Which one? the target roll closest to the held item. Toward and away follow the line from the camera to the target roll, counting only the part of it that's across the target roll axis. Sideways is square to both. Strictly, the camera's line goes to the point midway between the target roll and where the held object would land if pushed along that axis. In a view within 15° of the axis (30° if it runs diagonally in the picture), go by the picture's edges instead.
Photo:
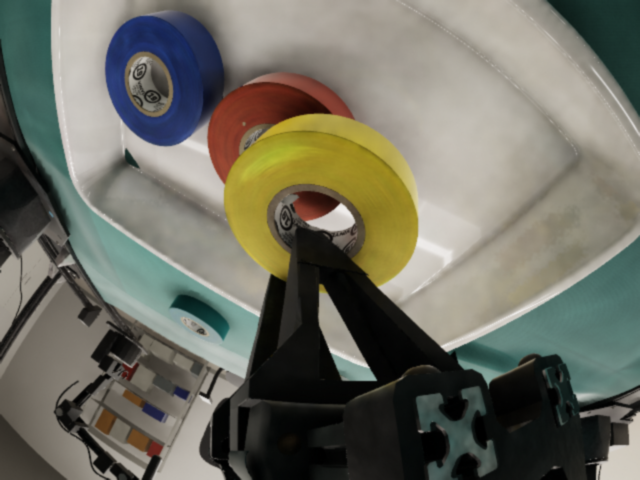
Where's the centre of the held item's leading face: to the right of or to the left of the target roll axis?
right

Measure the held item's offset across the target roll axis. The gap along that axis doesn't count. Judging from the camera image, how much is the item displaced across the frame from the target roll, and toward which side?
29.1 mm toward the right

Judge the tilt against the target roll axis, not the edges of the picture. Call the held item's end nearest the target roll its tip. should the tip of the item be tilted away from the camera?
no

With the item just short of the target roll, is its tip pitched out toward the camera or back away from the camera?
Back away from the camera

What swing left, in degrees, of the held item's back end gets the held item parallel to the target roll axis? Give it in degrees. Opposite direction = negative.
0
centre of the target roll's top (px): (273, 160)
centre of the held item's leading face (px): (326, 201)
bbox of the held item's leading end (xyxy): [244, 113, 417, 265]
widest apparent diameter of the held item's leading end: 179 px
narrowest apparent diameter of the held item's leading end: 146 px
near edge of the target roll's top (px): (310, 95)
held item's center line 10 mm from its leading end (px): (319, 215)
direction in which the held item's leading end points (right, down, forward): [0.25, -0.65, 0.72]
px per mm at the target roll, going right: 2.1
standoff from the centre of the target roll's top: 14.6 mm
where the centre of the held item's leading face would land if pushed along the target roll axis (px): (335, 182)
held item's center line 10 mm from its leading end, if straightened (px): (319, 216)
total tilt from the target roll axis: 4°
